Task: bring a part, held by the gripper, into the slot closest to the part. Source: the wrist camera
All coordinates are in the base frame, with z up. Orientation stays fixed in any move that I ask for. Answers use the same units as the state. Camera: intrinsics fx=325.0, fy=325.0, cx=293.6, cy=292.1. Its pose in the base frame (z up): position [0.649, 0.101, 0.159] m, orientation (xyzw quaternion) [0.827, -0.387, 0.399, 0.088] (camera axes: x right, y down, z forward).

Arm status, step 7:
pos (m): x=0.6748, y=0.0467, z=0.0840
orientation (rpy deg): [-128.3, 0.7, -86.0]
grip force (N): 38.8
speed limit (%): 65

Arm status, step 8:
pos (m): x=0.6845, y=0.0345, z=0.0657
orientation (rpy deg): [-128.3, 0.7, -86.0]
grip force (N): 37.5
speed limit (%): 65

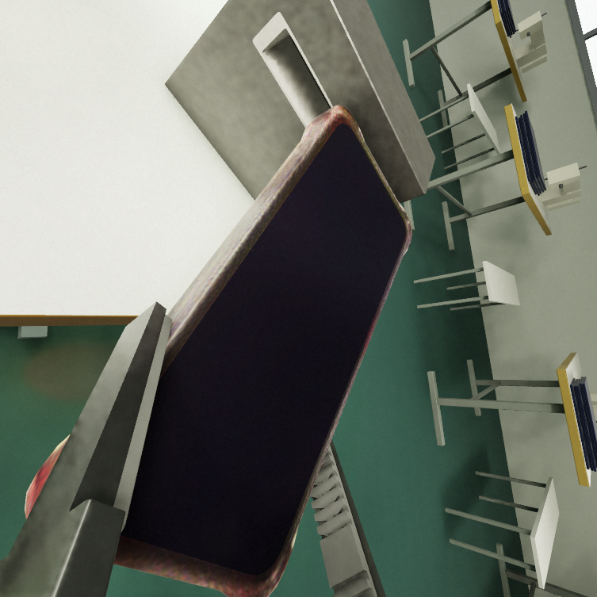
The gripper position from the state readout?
x=0.6845, y=0.0345, z=0.0657

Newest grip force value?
37.5 N

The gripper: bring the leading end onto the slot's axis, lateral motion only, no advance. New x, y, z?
x=0.6845, y=0.0682, z=0.0529
